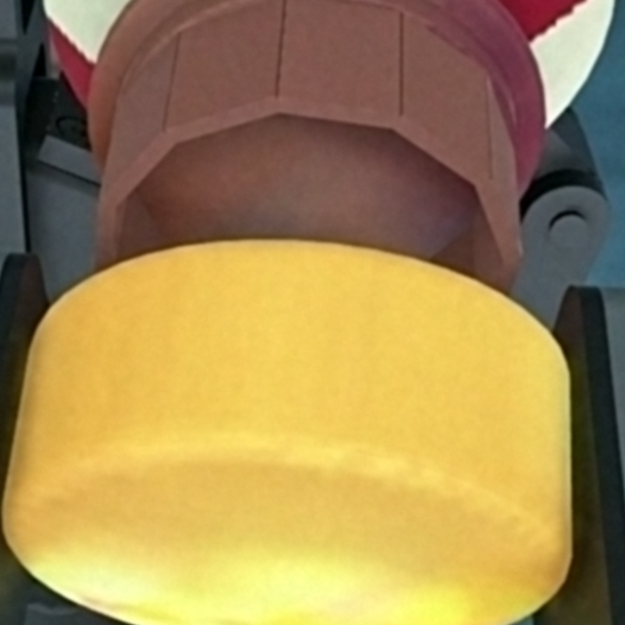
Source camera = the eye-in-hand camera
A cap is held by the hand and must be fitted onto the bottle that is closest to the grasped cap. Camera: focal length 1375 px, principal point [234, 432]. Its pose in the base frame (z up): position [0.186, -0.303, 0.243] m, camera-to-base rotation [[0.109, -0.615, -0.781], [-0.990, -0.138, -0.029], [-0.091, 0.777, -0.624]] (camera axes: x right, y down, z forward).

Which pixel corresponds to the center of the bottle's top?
[302, 274]
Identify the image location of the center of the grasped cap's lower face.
[302, 365]
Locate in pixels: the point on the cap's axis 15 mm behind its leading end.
[289, 558]
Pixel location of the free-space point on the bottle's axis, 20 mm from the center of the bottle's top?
[285, 480]
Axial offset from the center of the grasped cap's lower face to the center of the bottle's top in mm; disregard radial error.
10 mm
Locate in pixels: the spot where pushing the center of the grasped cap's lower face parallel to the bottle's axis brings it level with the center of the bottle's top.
[309, 271]
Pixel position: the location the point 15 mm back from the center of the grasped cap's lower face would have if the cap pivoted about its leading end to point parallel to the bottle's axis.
[288, 533]
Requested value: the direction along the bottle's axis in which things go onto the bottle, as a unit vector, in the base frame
[0.00, 0.00, -1.00]
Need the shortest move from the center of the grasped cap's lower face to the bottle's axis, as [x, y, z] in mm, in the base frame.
[-0.4, 0.5, 0.0]
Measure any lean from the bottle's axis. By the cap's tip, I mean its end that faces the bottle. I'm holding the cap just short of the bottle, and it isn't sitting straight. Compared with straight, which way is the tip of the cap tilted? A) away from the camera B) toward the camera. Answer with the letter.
B
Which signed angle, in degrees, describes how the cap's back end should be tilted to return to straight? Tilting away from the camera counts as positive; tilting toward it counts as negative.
-14°
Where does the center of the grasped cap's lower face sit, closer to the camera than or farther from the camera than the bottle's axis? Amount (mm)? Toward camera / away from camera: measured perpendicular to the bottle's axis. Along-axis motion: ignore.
0 mm
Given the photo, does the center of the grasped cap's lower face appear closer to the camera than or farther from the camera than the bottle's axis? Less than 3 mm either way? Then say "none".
none
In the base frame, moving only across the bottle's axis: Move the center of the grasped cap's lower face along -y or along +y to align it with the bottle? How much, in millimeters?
0 mm
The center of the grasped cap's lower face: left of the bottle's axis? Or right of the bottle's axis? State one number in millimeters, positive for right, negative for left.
1
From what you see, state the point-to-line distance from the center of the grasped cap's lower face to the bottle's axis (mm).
1 mm
